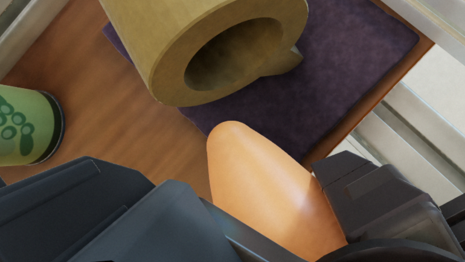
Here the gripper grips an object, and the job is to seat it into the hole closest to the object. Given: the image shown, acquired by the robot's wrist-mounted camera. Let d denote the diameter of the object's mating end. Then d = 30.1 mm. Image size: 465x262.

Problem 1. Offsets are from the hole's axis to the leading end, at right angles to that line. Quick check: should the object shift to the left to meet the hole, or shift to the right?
It should shift to the right.
